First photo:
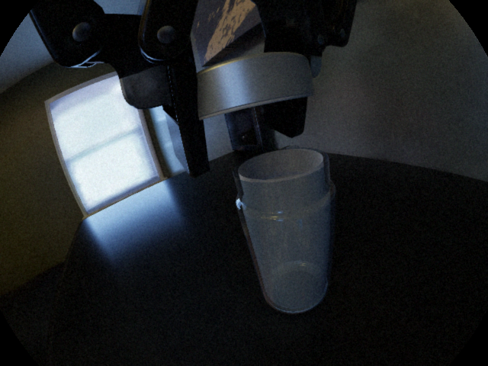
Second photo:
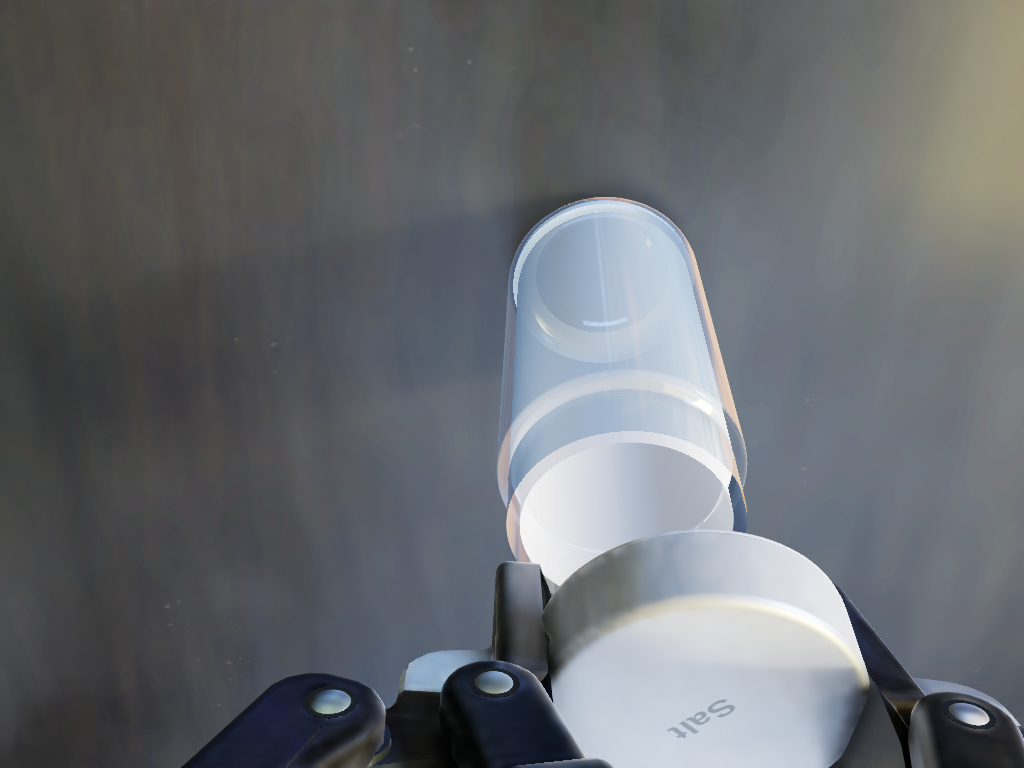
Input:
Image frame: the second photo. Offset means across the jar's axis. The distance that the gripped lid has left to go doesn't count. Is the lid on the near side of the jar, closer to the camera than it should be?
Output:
No

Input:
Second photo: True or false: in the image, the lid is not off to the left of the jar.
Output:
True
